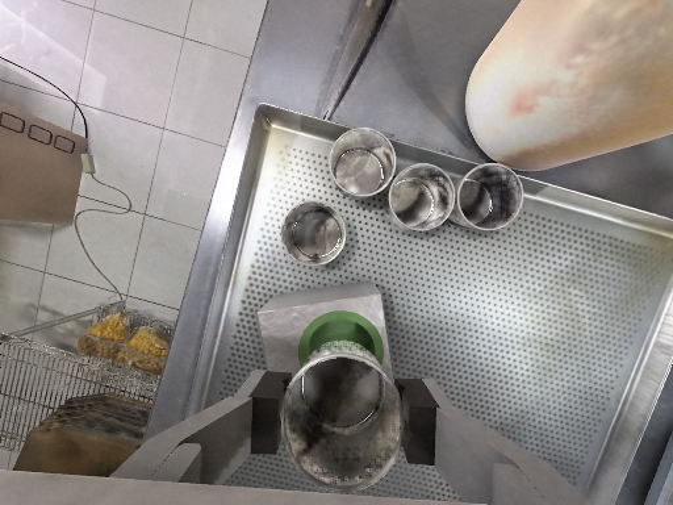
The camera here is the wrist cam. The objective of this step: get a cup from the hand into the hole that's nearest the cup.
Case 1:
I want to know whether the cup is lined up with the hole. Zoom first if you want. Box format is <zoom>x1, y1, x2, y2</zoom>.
<zoom>210, 270, 440, 500</zoom>
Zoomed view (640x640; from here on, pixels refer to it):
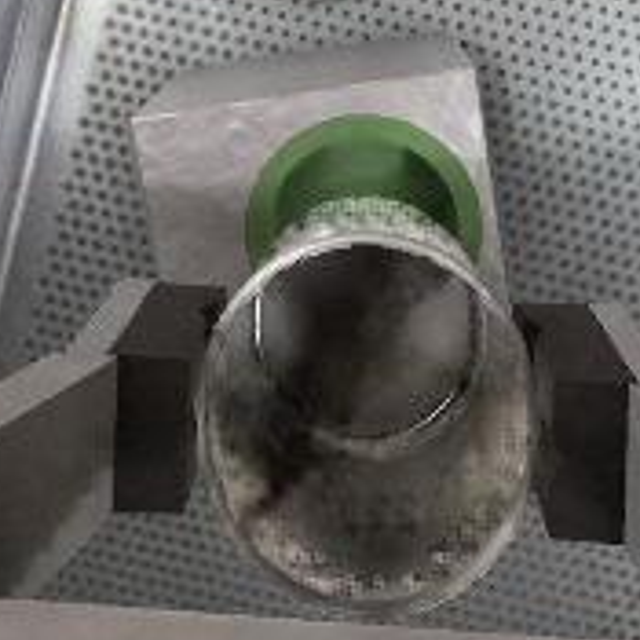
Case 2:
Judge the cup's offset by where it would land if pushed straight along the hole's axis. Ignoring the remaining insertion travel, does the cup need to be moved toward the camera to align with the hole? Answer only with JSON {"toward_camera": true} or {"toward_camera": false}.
{"toward_camera": false}
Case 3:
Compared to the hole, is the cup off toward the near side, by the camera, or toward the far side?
Toward the near side, 2.4 mm.
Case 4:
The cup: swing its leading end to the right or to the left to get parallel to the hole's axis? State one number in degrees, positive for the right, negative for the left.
-1
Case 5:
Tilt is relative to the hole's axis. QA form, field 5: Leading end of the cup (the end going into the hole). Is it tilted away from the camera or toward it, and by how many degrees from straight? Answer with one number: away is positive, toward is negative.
12°
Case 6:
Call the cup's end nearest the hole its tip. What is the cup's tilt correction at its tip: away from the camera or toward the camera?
The tip needs 12° toward the camera.
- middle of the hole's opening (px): (363, 230)
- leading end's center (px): (365, 317)
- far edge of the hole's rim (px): (367, 321)
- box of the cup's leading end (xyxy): [248, 194, 482, 447]
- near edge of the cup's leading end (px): (360, 193)
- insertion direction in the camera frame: [0.00, -0.07, 1.00]
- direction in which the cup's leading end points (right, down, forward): [0.02, 0.14, 0.99]
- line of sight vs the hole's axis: 31°
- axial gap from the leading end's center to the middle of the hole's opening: 28.7 mm
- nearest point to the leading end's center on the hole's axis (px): (367, 330)
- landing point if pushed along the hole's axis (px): (361, 219)
